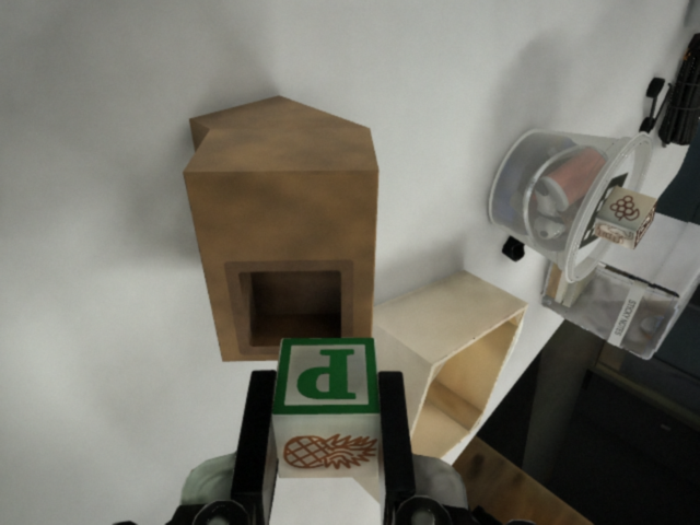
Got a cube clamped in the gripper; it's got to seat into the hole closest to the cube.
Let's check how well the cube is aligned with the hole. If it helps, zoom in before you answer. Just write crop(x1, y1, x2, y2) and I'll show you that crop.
crop(150, 195, 480, 525)
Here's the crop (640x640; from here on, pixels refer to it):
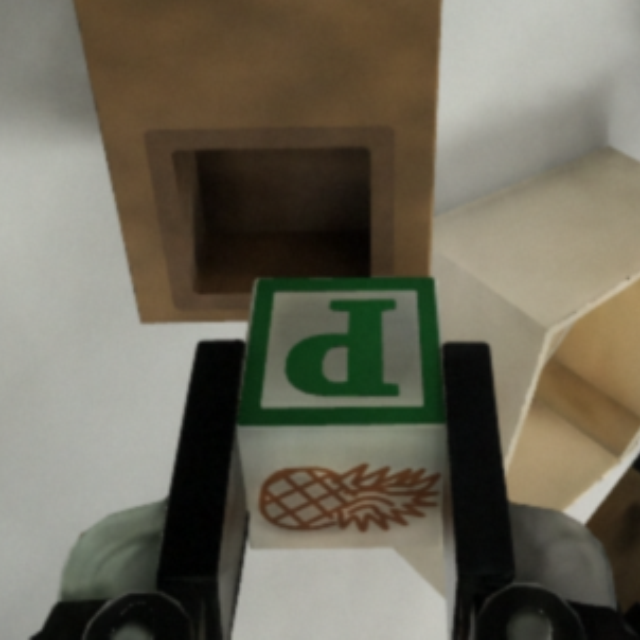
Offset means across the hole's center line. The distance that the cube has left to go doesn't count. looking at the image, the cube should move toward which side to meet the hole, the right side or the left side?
the left side
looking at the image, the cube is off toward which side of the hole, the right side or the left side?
the right side
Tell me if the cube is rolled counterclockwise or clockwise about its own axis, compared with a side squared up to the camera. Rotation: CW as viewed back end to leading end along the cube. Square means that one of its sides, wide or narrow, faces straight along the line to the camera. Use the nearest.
Counterclockwise
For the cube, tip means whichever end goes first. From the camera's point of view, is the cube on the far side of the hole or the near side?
The far side
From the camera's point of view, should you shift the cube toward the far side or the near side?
The near side
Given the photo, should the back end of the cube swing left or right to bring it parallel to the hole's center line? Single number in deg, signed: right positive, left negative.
1
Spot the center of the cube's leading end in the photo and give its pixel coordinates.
(347, 338)
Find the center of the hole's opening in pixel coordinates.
(277, 224)
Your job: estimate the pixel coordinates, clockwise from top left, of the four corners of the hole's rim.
(171, 149), (370, 146), (371, 290), (193, 294)
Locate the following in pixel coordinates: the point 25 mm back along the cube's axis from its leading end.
(344, 466)
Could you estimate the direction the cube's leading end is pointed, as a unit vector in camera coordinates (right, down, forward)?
[-0.02, -0.57, 0.82]
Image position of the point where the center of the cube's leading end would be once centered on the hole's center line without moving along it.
(270, 291)
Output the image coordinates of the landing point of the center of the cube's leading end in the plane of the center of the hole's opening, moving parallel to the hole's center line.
(347, 269)
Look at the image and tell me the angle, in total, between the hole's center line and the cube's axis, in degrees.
1°
